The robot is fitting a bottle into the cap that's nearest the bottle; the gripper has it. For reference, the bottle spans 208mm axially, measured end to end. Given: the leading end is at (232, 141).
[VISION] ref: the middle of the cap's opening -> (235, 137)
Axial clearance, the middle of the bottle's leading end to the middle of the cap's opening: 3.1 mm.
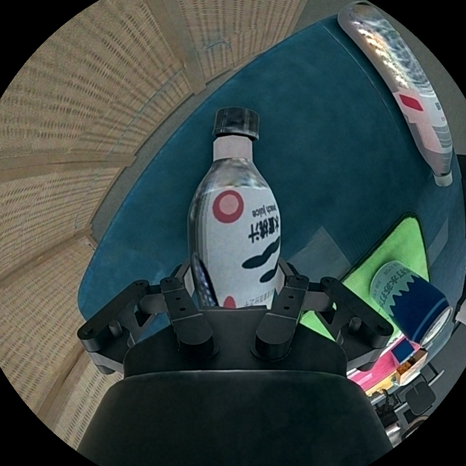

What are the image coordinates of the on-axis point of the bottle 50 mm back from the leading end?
(233, 208)
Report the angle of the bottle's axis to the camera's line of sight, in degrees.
72°
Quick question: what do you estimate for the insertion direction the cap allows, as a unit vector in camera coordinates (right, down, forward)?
[0.11, -0.95, -0.30]
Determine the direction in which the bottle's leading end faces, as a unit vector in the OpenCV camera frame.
[-0.02, -0.98, -0.18]
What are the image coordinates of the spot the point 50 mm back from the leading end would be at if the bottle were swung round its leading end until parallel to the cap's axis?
(225, 207)
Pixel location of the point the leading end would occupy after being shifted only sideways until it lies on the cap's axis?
(234, 141)
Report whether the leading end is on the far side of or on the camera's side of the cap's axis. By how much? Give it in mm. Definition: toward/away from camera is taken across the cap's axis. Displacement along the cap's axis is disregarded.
Hard to tell from this view: probably between 1.0 mm to the camera's side and 15.0 mm to the far side. I'd look again from closer, or from another side.
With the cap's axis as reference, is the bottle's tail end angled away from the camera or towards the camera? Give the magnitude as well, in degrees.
Towards, 8°
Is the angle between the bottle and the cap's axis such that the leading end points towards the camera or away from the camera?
Away
